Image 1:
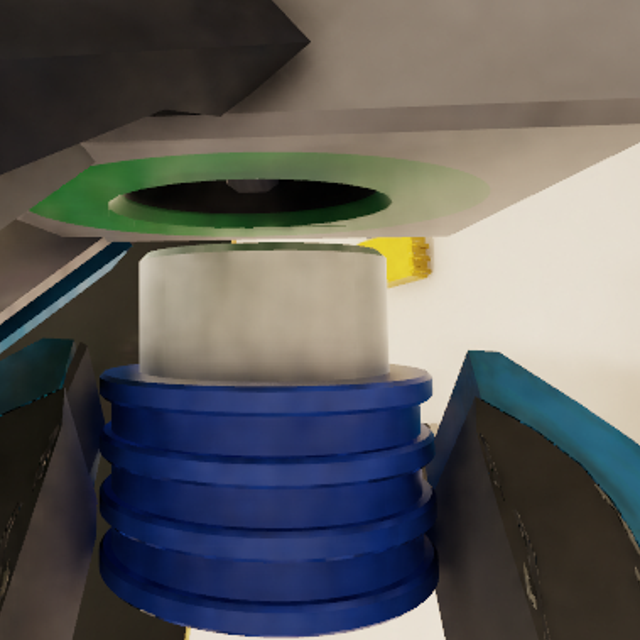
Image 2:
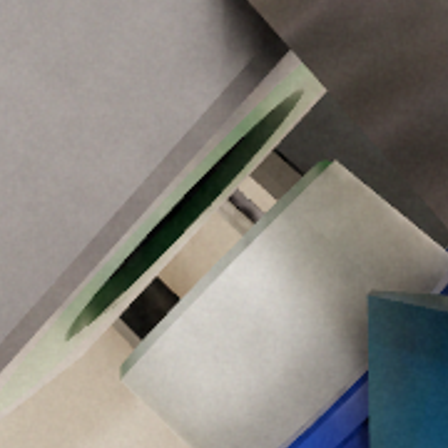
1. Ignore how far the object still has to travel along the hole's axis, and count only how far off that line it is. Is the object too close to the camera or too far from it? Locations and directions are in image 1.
Too far

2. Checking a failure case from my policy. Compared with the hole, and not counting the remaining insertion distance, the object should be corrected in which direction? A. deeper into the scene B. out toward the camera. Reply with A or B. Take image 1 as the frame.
B

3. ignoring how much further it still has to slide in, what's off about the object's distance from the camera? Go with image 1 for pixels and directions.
it's too far

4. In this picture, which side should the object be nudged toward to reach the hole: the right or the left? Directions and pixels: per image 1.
It should be nudged toward the left.

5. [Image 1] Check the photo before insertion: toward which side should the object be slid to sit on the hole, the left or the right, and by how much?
The left, 2 mm

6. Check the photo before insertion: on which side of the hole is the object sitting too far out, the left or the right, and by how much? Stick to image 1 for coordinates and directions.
The right, 2 mm
